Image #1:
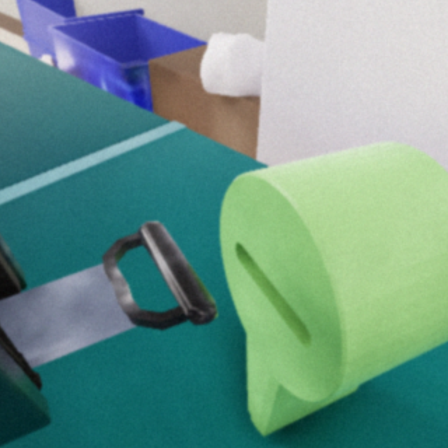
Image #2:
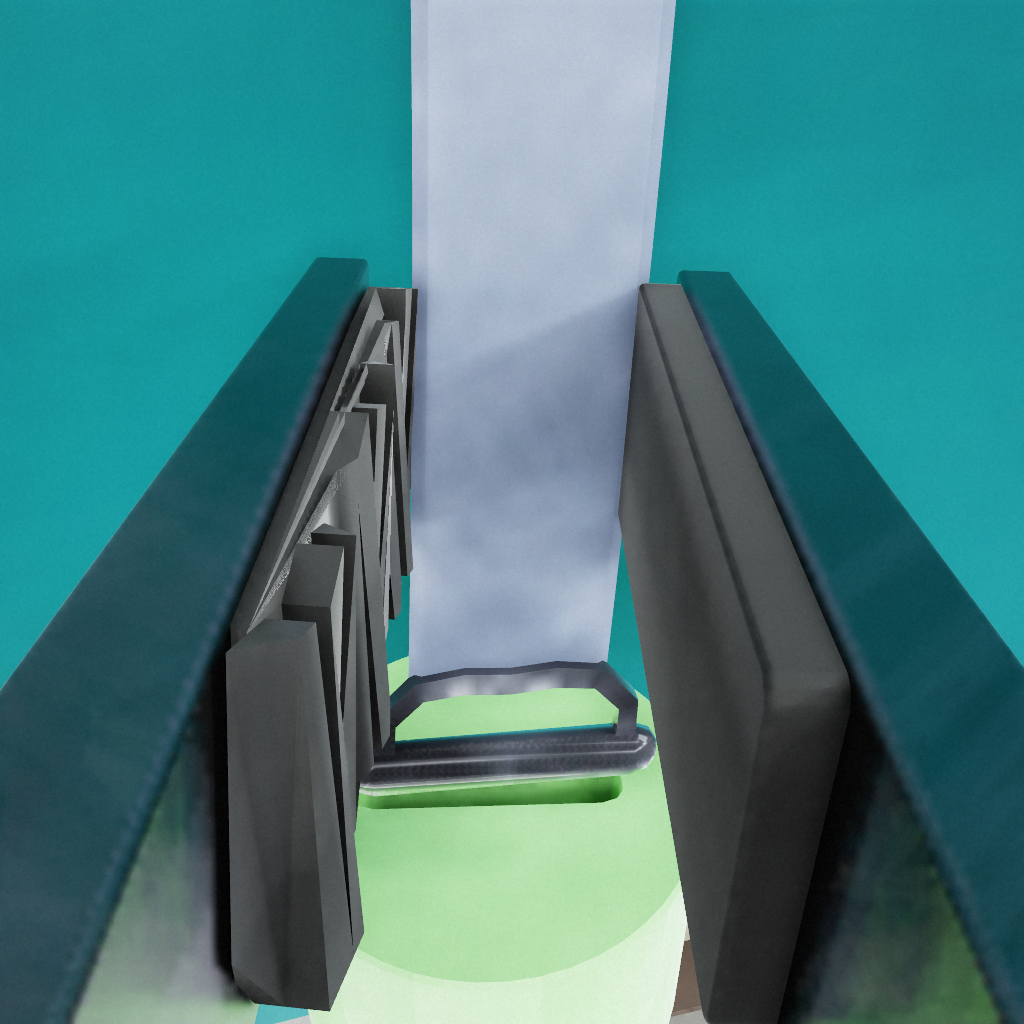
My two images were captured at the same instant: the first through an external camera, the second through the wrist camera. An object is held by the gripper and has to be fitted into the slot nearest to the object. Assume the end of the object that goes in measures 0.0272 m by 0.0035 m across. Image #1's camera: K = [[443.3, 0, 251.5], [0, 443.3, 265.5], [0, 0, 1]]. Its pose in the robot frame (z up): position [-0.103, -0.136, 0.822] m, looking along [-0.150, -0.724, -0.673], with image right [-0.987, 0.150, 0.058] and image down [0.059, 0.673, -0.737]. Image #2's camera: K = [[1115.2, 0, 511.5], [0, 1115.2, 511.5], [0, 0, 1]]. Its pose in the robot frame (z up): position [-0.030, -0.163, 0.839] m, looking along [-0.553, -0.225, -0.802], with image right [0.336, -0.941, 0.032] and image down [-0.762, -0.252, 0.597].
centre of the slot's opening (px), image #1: [269, 290]
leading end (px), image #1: [187, 261]
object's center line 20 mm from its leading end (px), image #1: [64, 313]
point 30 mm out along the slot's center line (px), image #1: [113, 345]
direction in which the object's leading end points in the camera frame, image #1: [0.88, -0.39, 0.28]
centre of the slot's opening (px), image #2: [487, 787]
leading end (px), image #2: [503, 779]
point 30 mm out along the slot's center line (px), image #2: [483, 569]
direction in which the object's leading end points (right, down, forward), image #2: [0.01, 0.88, 0.47]
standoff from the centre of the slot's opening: 15.9 mm
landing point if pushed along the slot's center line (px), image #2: [504, 886]
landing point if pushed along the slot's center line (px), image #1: [271, 236]

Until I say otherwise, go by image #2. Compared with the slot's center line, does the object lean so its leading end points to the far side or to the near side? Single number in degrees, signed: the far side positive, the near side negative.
-9

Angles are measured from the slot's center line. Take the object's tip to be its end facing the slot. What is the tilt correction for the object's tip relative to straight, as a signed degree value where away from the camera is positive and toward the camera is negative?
+9°

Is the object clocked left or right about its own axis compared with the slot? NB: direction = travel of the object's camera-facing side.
right

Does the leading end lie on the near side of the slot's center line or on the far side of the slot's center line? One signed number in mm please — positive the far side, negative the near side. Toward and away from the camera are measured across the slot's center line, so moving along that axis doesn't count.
-12.2

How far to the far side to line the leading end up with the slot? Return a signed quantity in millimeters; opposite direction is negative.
12.2

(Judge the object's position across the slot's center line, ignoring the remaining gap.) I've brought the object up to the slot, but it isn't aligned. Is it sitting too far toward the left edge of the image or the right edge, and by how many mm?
The right edge, 1.5 mm
